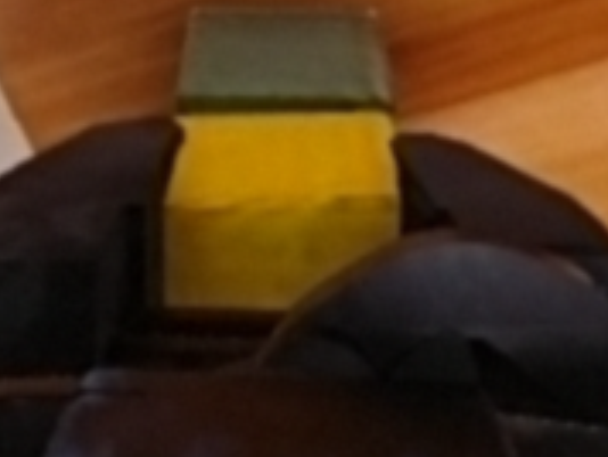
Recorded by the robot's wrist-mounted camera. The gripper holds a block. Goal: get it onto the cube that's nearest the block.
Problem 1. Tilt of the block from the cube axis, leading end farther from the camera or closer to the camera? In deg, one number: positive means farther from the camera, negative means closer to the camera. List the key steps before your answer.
If it were straight, the block would be seen about 36° from end-on
It's seen about 24° from end-on
Its rear end leans 36 - 24 = 12° closer to the camera, so its leading end points farther from the camera
=> 12
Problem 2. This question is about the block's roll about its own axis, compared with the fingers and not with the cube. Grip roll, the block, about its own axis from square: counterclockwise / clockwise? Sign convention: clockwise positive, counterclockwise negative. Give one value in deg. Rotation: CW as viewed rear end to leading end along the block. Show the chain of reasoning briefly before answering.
Across its leading end, its midline runs from (176, 215) to (390, 211)
Square in the fingers, that would run from (176, 211) to (390, 216)
So it's rolled about 2° counterclockwise
=> -2
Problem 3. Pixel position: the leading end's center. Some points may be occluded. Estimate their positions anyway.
(282, 213)
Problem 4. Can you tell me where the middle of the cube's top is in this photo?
(285, 187)
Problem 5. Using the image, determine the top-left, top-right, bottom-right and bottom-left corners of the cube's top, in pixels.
(174, 94), (398, 95), (390, 275), (180, 273)
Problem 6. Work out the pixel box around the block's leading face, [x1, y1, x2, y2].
[171, 107, 392, 315]
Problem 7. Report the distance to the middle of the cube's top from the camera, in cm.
15.1 cm
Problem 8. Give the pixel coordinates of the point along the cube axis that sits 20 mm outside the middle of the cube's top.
(289, 283)
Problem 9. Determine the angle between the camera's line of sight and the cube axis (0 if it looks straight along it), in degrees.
34°
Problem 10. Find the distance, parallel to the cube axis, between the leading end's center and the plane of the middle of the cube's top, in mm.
6.0 mm
